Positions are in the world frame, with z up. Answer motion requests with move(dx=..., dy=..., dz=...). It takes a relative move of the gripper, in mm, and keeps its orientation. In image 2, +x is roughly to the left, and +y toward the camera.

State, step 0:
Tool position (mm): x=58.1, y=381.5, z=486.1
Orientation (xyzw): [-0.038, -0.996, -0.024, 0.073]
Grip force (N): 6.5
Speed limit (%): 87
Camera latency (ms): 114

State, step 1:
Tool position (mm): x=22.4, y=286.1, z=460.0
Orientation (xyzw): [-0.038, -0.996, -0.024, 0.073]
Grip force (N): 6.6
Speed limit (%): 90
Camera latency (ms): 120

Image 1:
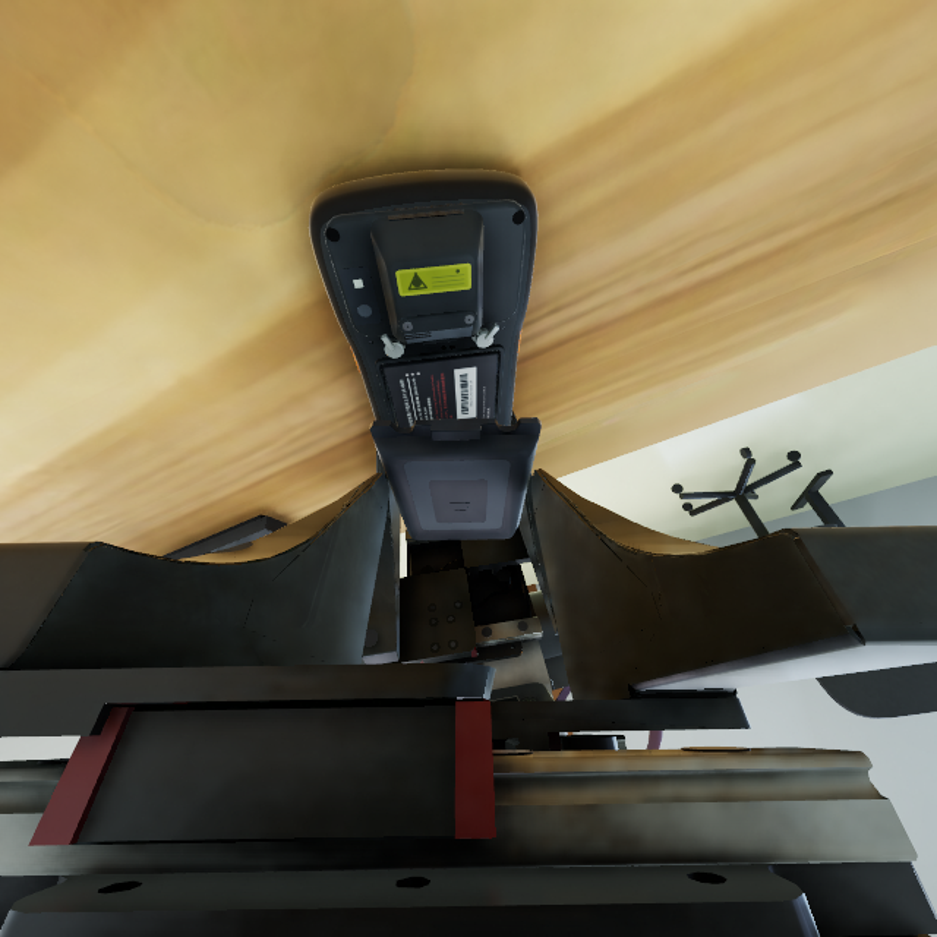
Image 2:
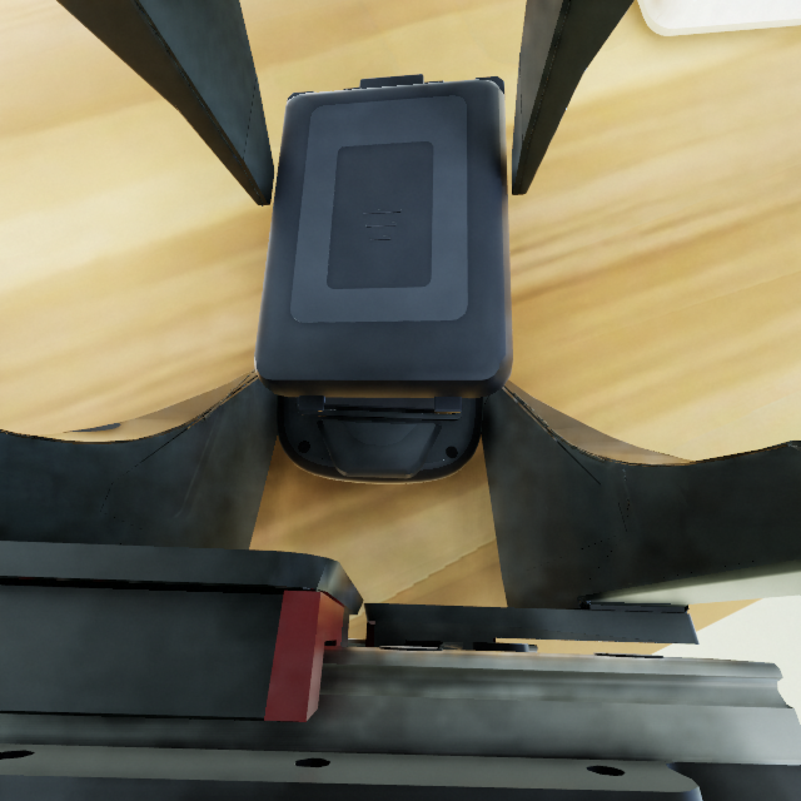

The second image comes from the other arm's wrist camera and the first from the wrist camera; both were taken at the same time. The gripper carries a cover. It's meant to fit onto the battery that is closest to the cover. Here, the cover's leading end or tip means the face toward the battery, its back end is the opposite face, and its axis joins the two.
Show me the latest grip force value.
6.6 N
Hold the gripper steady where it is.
move(dx=0.0, dy=0.0, dz=0.0)
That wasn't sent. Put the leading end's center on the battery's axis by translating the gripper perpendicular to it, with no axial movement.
move(dx=0.4, dy=-0.2, dz=0.0)
